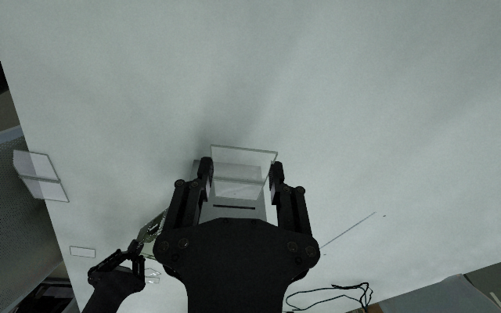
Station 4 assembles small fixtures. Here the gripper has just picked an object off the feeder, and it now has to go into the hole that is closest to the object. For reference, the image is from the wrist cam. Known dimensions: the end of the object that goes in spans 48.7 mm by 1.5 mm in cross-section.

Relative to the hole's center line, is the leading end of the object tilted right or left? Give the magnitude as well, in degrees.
1.3 degrees right
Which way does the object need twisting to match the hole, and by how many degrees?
Counterclockwise, 3.6°
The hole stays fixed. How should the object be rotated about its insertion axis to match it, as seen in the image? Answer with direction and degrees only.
counterclockwise 3.6 degrees
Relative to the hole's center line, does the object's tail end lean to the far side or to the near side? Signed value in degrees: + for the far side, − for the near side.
-17.8
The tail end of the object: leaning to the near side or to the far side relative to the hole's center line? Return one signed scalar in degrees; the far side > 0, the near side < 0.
-17.8
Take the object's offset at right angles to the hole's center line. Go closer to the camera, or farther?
Closer.
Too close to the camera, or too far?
Too far.
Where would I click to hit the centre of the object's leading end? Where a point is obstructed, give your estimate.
(236, 198)
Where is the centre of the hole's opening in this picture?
(234, 207)
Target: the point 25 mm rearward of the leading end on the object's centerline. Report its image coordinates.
(237, 190)
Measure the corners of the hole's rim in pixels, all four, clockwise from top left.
(213, 204), (255, 207), (255, 209), (212, 206)
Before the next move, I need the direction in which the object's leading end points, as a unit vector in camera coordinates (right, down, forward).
[-0.11, 0.50, 0.86]
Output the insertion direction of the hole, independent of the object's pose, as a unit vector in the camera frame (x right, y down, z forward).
[-0.19, 0.72, 0.66]
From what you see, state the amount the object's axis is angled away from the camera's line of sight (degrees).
18.7
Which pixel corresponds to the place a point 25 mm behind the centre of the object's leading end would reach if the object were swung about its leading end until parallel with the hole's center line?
(239, 184)
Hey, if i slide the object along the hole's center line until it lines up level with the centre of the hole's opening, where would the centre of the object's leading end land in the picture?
(234, 205)
